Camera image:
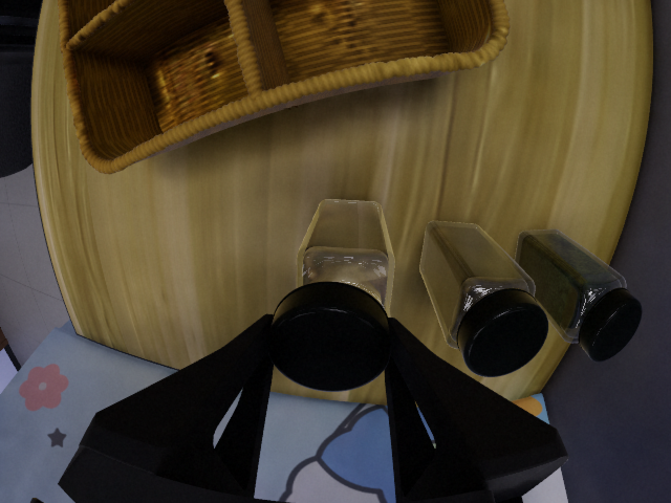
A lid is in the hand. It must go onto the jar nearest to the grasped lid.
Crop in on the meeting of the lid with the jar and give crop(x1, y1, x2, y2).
crop(260, 220, 470, 430)
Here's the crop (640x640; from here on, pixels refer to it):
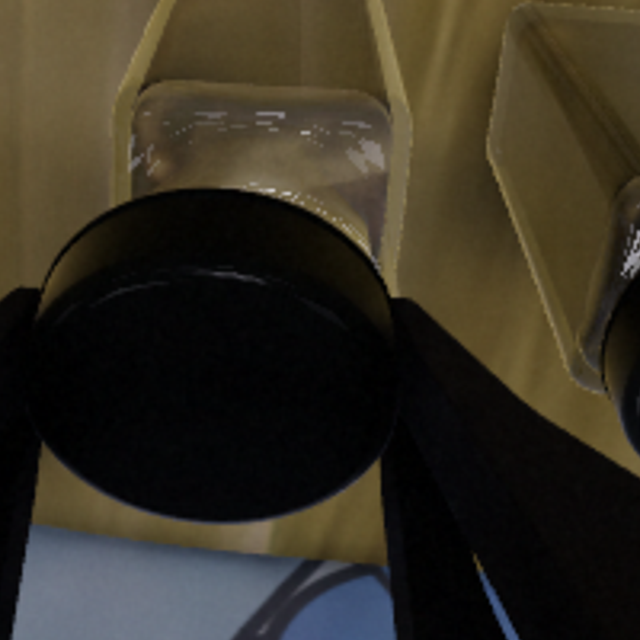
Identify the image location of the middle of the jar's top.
(249, 312)
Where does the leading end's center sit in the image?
(215, 337)
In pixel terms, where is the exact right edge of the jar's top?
(398, 324)
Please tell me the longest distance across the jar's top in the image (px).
300
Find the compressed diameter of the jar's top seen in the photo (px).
236
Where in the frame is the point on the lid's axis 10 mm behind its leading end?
(209, 394)
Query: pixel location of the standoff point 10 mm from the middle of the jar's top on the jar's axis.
(245, 364)
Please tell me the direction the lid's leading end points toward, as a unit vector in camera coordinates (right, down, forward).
[0.06, -0.44, 0.90]
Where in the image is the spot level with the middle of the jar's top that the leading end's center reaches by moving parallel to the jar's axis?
(218, 315)
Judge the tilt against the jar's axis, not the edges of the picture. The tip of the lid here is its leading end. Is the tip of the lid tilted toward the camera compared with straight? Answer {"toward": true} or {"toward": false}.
{"toward": true}
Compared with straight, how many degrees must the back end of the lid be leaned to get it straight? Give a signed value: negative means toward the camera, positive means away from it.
-2°
